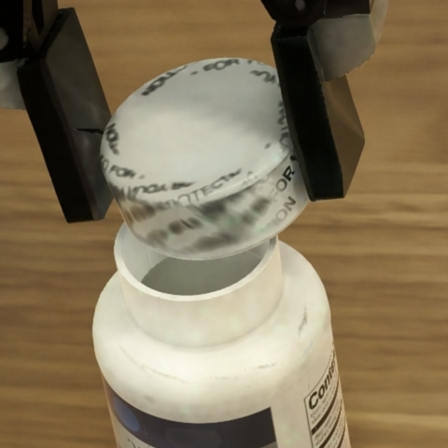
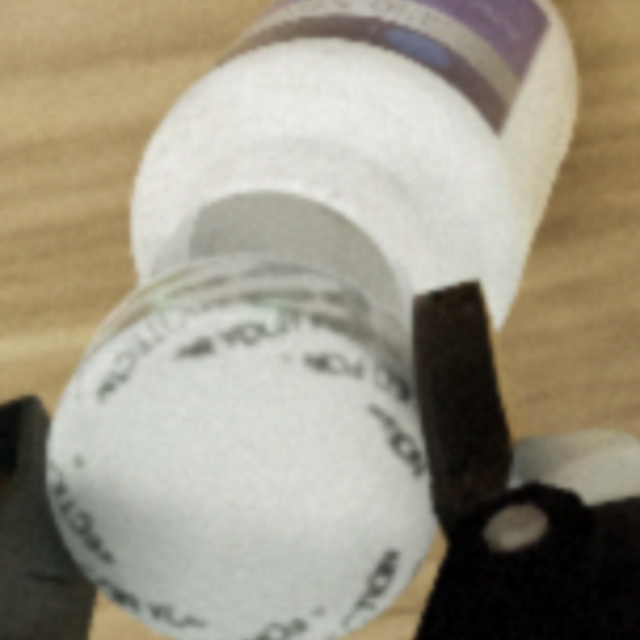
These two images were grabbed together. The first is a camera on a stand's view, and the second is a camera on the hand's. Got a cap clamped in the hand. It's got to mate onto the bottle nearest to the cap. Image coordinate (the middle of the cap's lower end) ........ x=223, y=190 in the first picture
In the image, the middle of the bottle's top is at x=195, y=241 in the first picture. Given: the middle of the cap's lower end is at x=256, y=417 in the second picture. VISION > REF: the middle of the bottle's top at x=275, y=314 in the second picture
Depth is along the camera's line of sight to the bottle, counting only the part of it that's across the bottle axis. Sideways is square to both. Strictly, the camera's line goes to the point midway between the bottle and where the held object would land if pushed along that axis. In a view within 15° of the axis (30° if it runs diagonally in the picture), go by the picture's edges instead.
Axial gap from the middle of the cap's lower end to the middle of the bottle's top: 4.0 mm

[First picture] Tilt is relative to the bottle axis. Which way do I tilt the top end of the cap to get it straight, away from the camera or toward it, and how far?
Toward the camera, 3 degrees

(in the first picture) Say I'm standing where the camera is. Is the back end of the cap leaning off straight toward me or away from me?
Away
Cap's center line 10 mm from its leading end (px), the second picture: x=246, y=458
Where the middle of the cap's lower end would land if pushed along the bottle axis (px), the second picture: x=266, y=401
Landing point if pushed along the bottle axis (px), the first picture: x=226, y=205
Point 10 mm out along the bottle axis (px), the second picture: x=251, y=353

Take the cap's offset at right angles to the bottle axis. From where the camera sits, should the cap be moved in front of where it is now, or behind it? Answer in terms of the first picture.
in front

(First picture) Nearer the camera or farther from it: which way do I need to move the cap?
Nearer the camera.
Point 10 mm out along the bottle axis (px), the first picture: x=188, y=203

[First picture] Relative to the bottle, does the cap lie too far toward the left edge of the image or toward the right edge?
It lies too far toward the right edge.

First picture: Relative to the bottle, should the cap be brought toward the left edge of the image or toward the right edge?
It should be brought toward the left edge.
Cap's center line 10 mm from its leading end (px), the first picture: x=208, y=153
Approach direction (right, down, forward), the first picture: [0.11, 0.69, 0.72]

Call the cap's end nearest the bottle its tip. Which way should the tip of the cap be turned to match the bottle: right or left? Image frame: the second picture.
Right
